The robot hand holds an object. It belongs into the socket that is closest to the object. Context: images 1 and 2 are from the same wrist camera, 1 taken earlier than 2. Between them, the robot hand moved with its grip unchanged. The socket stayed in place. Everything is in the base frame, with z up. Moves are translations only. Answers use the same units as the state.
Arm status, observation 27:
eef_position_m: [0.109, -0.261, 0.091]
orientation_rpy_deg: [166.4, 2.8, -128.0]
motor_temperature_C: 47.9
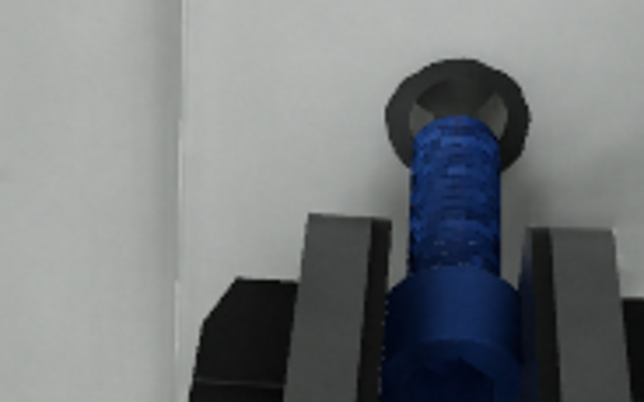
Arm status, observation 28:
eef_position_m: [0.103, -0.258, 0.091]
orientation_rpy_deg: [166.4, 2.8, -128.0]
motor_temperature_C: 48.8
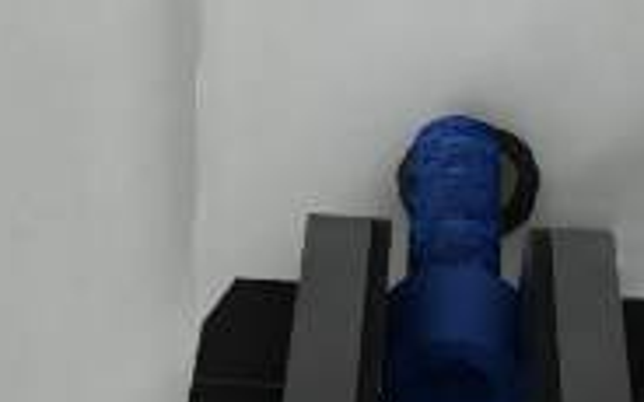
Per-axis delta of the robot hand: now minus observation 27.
[-0.006, 0.003, 0.000]
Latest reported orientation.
[166.4, 2.8, -128.0]
